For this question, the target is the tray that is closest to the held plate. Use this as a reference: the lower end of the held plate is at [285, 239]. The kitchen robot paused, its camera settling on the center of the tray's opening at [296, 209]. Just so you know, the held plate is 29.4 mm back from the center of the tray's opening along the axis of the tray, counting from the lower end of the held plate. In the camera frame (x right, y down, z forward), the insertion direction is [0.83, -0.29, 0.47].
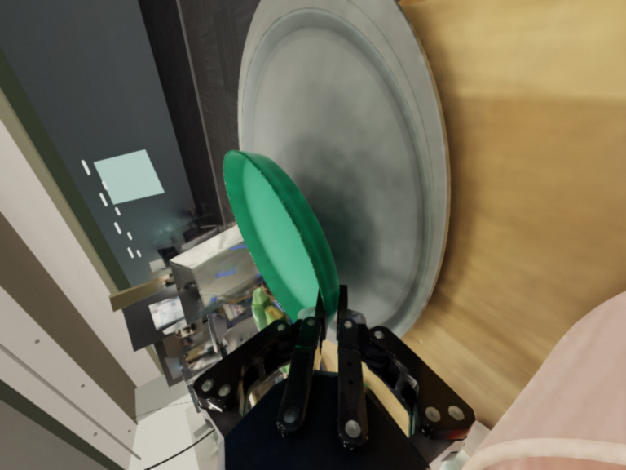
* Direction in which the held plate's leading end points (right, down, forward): [0.81, -0.41, 0.42]

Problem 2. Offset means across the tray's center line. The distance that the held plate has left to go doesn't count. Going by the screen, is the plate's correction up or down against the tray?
The correction is up on the screen.

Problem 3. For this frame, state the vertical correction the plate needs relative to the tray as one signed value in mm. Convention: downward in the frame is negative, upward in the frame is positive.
+26.7 mm
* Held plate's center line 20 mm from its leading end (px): [267, 248]

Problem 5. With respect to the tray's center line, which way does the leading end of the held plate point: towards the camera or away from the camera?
Towards

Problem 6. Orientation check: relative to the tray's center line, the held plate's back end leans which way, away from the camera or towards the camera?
Away

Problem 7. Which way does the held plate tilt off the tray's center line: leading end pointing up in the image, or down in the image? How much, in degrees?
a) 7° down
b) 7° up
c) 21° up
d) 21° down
b

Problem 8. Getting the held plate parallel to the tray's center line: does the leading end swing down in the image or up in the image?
Down
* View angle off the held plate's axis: 72°
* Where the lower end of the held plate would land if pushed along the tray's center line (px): [310, 231]

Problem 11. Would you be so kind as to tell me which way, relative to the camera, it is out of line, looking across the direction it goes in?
Toward the camera

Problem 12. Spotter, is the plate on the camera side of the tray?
Yes
